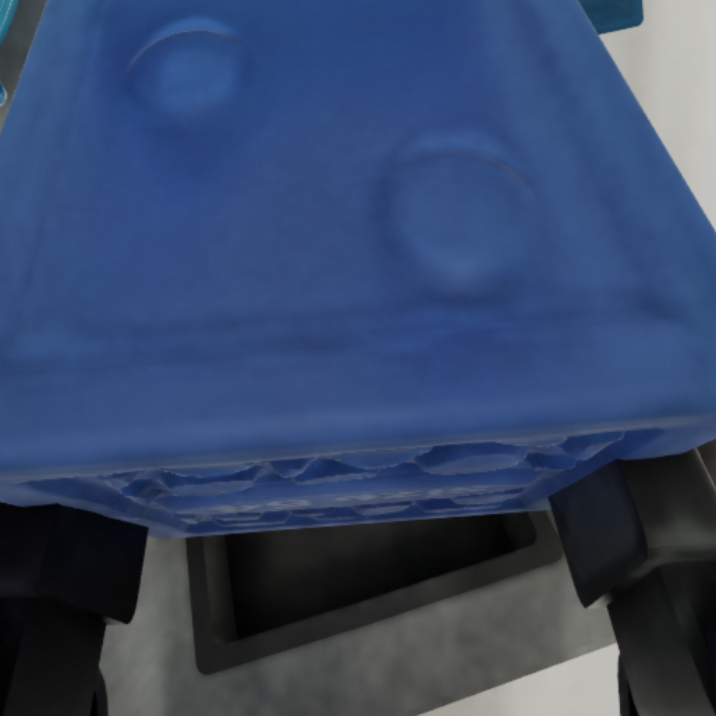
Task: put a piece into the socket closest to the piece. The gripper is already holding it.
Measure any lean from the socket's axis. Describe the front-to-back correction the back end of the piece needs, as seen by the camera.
Leaning away from the camera

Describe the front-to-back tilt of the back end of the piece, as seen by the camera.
Leaning toward the camera

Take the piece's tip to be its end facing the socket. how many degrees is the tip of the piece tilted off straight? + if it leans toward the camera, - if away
-6°

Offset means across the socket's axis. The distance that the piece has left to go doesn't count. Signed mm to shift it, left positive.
3.0 mm

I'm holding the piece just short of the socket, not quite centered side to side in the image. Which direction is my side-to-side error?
Rightward.

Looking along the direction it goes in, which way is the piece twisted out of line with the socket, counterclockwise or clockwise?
It's twisted 11° clockwise out of line.

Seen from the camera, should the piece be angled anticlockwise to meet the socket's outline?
Yes

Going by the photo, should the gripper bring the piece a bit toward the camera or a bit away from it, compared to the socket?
A bit toward the camera, 4.1 mm.
